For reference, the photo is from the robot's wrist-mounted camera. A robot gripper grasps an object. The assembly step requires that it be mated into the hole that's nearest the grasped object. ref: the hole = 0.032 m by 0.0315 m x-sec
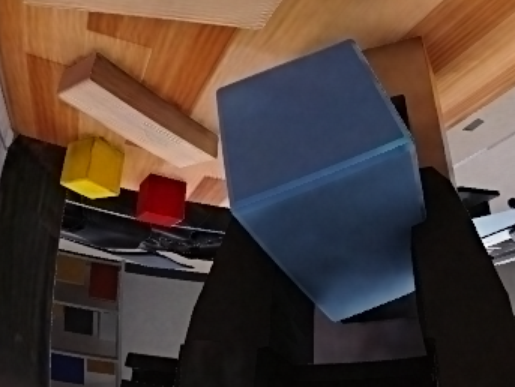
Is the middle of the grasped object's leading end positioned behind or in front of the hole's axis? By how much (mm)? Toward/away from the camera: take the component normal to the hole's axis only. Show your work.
Leading end at (366, 258), hole at (382, 272)
Gap along the axis ≈ 24.1 mm
Pushed straight in, it lands at (387, 268)
Its miss has a component of 2.9 px toward the viewer
Scale that way ≈ 2.94 px/mm
Offset = 2.9 / 2.94 = 1.0 mm
Final answer: 1.0 mm in front

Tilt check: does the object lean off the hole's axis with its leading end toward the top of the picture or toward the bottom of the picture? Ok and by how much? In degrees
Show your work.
Leading end at (366, 258)
50 mm back along its center line: (316, 153)
If it were straight, that would be at (282, 214)
The difference has a component of 71.0 px toward the top of the picture
At about 5.56 px/mm, that's 71.0 / 5.56 = 12.8 mm
Its rear end leans asin(12.8 / 50) = 15° that way, so its leading end points toward the bottom of the picture
Final answer: 15° down

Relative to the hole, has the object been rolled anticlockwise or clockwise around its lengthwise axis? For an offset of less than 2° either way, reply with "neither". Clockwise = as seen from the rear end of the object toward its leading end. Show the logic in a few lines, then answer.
Across its leading end, its midline runs from (317, 276) to (415, 237)
Matched to the hole, that would run from (315, 262) to (419, 251)
So it's rolled about 18° anticlockwise
Final answer: Anticlockwise
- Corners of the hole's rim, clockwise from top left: (334, 232), (423, 217), (437, 313), (341, 323)
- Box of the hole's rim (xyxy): [334, 217, 437, 323]
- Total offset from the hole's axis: 2.1 mm
